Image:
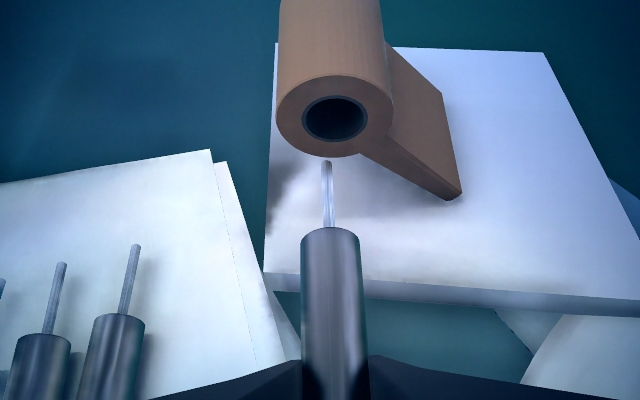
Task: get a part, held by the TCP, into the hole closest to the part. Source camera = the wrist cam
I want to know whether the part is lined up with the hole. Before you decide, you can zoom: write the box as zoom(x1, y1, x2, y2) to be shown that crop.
zoom(180, 20, 480, 320)
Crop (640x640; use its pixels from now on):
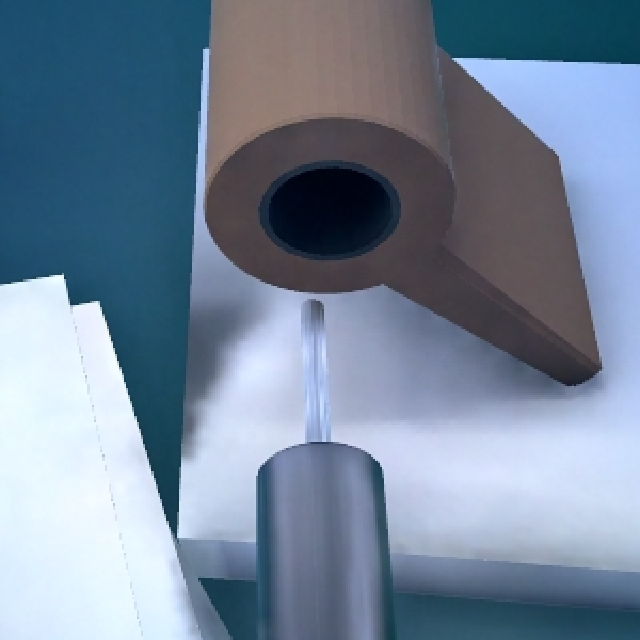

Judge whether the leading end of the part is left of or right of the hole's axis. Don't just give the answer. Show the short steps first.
Leading end at (312, 304), hole at (329, 213)
Gap along the axis ≈ 11.2 mm
Pushed straight in, it lands at (310, 240)
Its miss has a component of 21.0 px left
Scale that way ≈ 7.6 px/mm
Offset = 21.0 / 7.6 = 2.8 mm
Answer: left

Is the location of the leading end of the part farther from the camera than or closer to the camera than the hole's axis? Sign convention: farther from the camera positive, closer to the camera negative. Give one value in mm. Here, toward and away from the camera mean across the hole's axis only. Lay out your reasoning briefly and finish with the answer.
Leading end at (312, 304), hole at (329, 213)
Gap along the axis ≈ 11.2 mm
Pushed straight in, it lands at (310, 240)
Its miss has a component of 26.7 px farther from the camera
Scale that way ≈ 5.29 px/mm
Offset = 26.7 / 5.29 = 5.0 mm
Answer: 5.0

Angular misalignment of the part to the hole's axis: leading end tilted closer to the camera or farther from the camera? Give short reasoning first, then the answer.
If it were straight, the part would be seen about 50° from end-on
It's seen about 48° from end-on
Its back end leans 50 - 48 = 2° closer to the camera, so its leading end points farther from the camera
Answer: farther

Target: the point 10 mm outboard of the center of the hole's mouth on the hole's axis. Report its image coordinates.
(332, 270)

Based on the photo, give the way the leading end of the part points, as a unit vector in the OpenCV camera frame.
[-0.03, -0.78, 0.62]

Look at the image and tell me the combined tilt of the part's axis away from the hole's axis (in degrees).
2
